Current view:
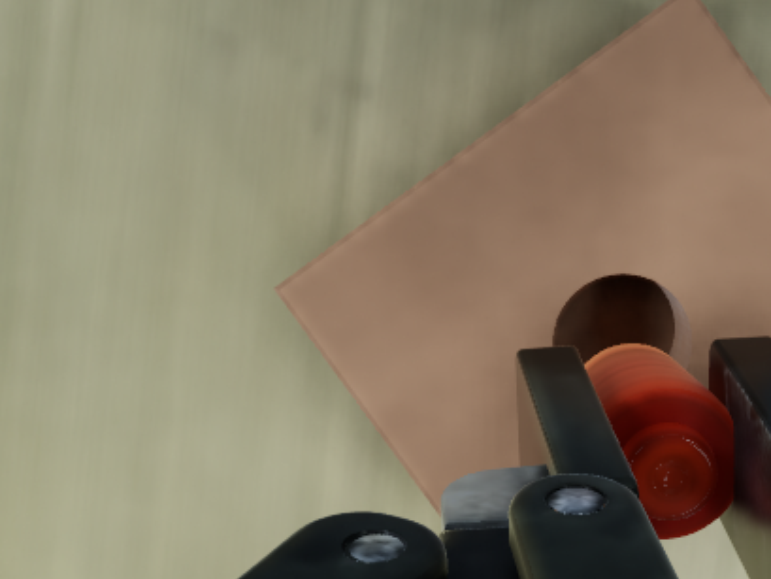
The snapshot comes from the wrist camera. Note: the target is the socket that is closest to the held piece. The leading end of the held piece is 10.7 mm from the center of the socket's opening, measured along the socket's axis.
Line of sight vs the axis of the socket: 10°
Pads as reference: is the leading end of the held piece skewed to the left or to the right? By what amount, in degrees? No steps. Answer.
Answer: Right, 1°
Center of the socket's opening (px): x=622, y=342
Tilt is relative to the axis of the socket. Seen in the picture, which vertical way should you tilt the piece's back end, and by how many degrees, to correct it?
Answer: Up, 8°
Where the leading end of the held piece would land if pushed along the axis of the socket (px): x=620, y=387
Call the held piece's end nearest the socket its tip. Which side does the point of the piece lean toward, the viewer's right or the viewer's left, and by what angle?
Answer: The viewer's left, 4°
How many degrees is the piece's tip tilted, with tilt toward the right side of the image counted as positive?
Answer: -4°
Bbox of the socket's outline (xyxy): [552, 274, 692, 411]
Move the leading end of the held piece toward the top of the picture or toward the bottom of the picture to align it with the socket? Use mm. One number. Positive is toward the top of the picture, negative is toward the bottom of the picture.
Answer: 6.2
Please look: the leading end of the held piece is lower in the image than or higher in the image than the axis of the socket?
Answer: Lower
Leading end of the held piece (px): x=629, y=400
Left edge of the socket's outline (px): x=552, y=342
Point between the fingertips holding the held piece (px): x=644, y=419
